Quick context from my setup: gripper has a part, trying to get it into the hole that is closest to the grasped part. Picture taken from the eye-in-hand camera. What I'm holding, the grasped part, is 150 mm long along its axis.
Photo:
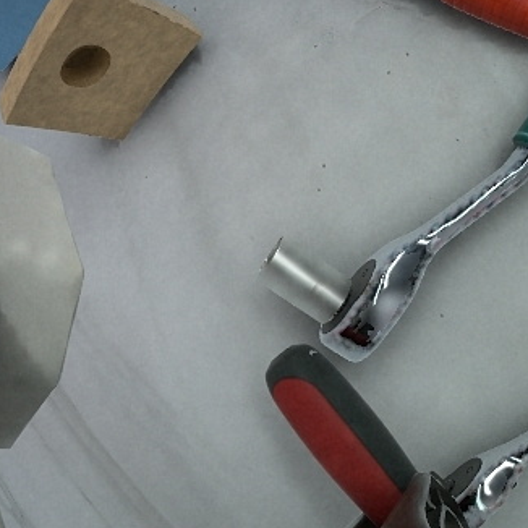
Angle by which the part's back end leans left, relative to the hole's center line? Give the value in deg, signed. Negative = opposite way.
-1.2
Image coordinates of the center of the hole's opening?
(85, 66)
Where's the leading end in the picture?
(282, 353)
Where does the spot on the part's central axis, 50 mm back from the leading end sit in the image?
(396, 503)
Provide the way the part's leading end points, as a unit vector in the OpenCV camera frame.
[-0.59, -0.80, 0.08]
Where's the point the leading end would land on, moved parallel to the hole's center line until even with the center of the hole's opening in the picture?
(101, 57)
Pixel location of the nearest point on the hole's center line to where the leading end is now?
(260, 368)
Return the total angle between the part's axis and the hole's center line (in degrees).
1.4 degrees
